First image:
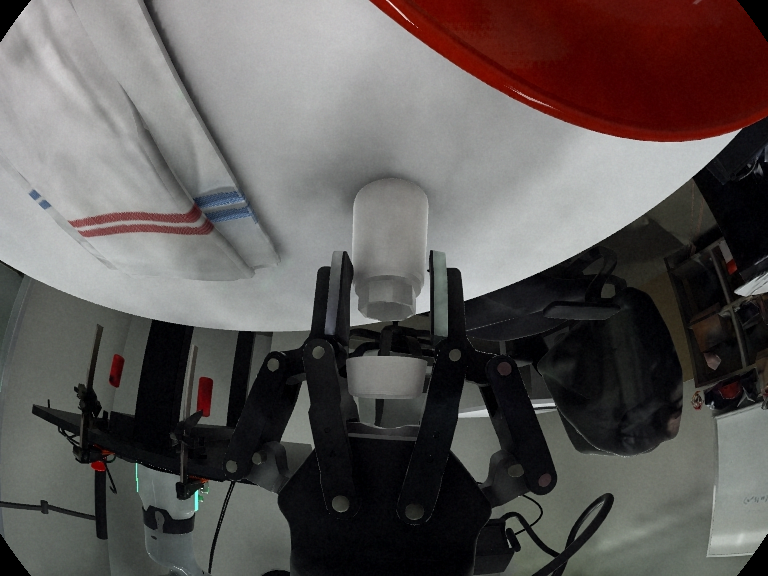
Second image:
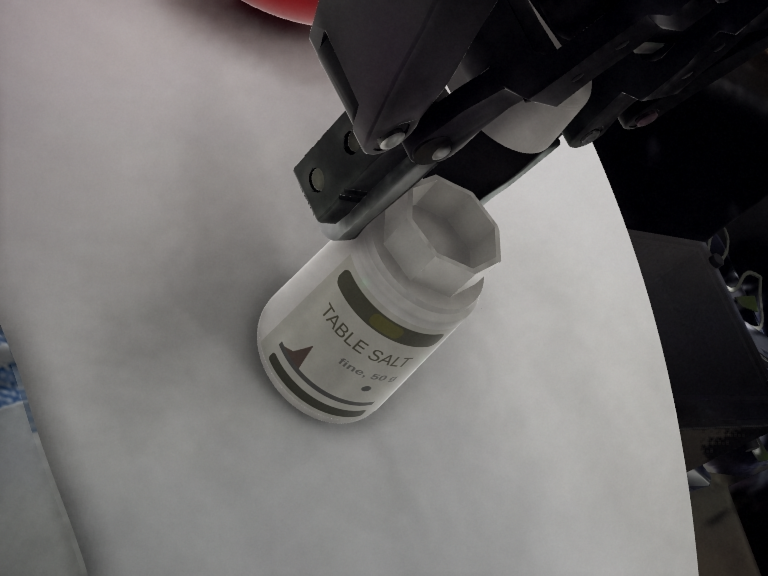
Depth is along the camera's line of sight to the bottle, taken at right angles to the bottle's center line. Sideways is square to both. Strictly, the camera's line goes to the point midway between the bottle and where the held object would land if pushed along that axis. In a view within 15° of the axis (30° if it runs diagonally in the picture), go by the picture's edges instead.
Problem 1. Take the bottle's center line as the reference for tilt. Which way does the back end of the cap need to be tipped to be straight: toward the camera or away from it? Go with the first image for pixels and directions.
The back end needs to be tipped toward the camera.

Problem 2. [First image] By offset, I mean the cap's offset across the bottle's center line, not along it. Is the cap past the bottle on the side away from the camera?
No

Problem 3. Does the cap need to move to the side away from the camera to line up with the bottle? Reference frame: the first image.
Yes
